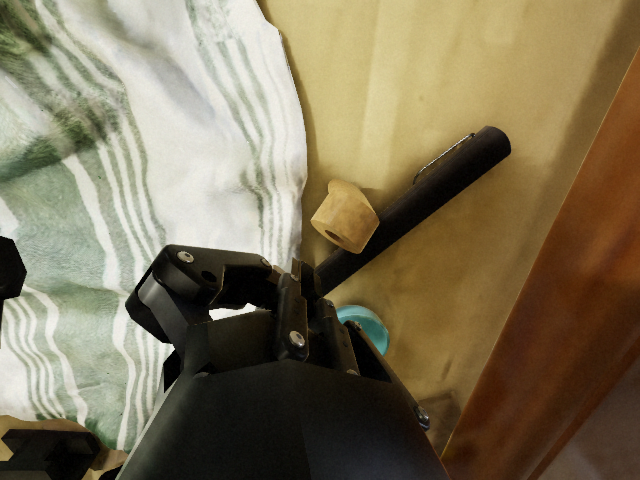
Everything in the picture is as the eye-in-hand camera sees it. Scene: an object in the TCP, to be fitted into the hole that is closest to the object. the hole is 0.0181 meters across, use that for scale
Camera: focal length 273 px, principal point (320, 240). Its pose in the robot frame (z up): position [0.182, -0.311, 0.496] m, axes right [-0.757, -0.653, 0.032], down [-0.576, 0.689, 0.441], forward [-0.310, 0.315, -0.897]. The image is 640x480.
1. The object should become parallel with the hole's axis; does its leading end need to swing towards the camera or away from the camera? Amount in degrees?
towards, 5.7°

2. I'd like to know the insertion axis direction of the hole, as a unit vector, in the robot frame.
[0.00, -0.87, -0.49]

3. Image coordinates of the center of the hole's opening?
(334, 237)

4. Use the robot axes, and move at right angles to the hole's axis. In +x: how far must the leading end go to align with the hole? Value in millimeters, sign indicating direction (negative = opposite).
-6.8

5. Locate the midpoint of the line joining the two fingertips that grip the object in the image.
(296, 277)

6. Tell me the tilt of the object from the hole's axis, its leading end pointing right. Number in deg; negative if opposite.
-0.4

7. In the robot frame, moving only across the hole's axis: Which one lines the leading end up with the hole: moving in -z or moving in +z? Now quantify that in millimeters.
-z, 1.3 mm

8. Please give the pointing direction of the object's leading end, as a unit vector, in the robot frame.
[-0.03, -0.82, -0.58]

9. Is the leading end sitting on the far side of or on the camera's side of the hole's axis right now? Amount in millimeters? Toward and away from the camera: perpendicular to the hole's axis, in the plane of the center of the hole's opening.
Unclear from this view: somewhere between 7.0 mm to the camera's side and 8.0 mm to the far side. A closer look or another angle would help.

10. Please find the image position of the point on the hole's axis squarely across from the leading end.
(313, 269)

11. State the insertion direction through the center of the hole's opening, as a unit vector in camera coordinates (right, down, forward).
[0.55, -0.82, 0.17]

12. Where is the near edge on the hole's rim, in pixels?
(336, 235)

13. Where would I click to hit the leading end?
(307, 264)

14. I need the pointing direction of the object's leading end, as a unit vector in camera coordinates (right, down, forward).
[0.54, -0.80, 0.27]

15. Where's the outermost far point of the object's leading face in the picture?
(306, 265)
